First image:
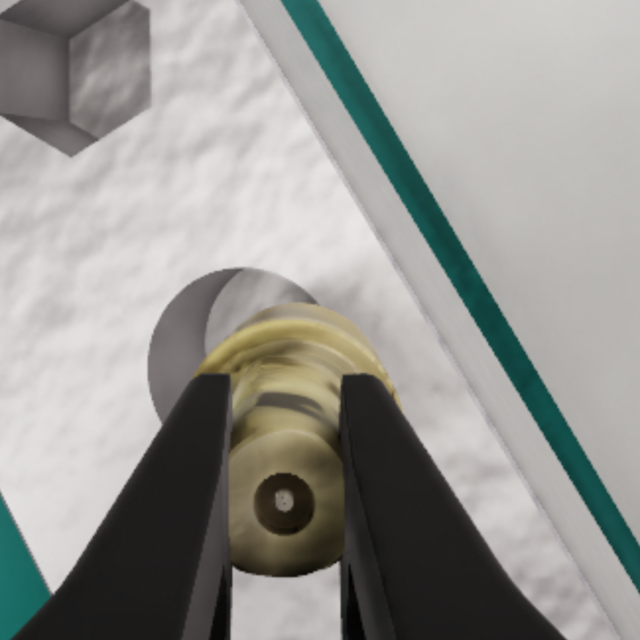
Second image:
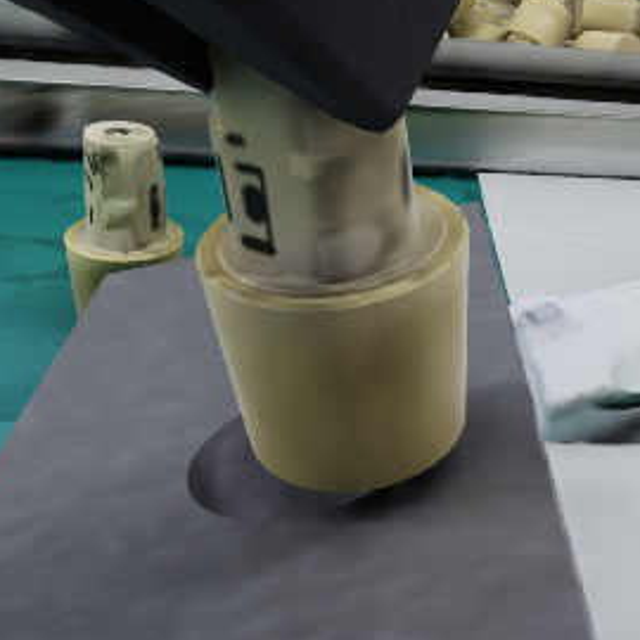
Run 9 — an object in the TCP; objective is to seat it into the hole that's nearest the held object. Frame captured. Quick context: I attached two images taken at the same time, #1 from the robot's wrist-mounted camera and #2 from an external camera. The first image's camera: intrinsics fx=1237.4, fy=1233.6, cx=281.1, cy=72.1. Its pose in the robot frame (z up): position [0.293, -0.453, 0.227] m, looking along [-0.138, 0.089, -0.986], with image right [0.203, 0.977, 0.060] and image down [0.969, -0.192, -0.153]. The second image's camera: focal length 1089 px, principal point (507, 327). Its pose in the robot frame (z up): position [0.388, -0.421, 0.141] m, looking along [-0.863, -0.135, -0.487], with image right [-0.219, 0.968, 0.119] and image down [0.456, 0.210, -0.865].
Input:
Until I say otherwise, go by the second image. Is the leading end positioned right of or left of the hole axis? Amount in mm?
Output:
Right, 4.8 mm
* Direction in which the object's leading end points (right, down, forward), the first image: [0.05, 0.03, 1.00]
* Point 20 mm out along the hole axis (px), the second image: (256, 256)
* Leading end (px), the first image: (299, 390)
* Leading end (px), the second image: (358, 421)
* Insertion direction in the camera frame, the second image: [0.17, 0.89, 0.43]
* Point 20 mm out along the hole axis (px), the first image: (194, 400)
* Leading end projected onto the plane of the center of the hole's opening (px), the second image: (368, 458)
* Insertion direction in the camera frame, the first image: [0.23, 0.09, 0.97]

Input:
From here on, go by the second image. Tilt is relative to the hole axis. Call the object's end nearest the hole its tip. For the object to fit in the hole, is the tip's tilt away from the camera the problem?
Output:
Yes

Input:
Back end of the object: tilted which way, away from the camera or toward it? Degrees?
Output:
Toward the camera, 9°
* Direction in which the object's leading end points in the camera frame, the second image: [0.03, 0.84, 0.55]
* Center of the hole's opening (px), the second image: (311, 444)
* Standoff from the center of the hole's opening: 4.1 mm
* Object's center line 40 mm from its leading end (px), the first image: (281, 502)
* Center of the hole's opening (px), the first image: (244, 371)
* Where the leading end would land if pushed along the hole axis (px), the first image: (306, 384)

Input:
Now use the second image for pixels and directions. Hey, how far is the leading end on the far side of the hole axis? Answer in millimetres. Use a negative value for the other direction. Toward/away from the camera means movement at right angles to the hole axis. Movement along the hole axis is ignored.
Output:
-5.8

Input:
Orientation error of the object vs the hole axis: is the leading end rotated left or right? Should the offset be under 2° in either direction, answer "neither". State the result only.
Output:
Left

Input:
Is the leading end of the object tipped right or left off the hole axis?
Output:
Left

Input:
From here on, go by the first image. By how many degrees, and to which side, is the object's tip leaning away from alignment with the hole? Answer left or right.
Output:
10 degrees, left
